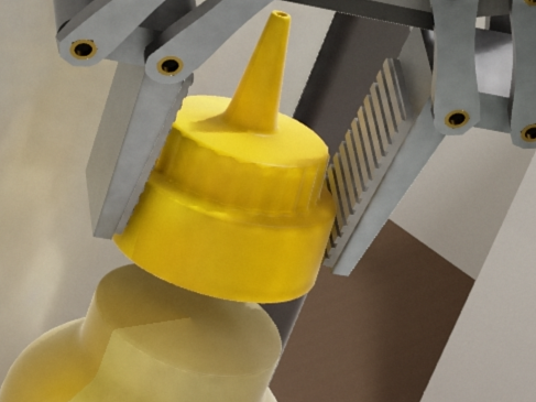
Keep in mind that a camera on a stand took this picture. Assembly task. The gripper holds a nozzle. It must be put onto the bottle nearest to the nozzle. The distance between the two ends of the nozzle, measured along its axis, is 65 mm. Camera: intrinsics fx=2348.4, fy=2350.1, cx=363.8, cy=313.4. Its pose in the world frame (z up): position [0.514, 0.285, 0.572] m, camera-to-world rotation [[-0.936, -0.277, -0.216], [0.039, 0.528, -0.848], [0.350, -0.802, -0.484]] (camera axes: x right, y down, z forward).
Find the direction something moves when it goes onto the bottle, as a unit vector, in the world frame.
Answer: [0.00, 0.00, -1.00]
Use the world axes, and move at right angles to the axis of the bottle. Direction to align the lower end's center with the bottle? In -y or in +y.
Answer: +y
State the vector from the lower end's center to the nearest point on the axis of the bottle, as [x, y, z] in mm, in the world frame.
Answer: [0.0, 4.0, 0.0]
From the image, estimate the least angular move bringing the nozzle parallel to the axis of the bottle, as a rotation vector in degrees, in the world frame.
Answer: [-7, -4, 0]
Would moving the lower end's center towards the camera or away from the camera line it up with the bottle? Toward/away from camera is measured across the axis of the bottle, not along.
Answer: Towards
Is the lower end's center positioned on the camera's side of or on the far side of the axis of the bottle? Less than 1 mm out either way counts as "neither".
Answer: Far side
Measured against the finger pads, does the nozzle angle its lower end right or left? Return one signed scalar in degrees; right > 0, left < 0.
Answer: +0.9
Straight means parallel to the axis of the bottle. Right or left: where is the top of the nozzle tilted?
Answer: left
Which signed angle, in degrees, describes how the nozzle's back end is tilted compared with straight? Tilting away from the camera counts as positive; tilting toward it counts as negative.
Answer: +6.0°
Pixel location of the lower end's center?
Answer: (212, 252)
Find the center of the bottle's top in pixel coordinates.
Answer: (190, 317)
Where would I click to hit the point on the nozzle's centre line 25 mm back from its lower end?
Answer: (238, 163)
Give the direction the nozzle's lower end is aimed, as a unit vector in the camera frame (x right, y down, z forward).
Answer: [-0.28, 0.88, 0.39]
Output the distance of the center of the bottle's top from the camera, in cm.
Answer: 59.7 cm
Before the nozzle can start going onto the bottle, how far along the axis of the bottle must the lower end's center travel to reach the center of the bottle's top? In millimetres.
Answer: 18 mm
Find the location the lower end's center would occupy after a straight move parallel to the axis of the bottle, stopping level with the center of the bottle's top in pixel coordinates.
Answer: (190, 309)
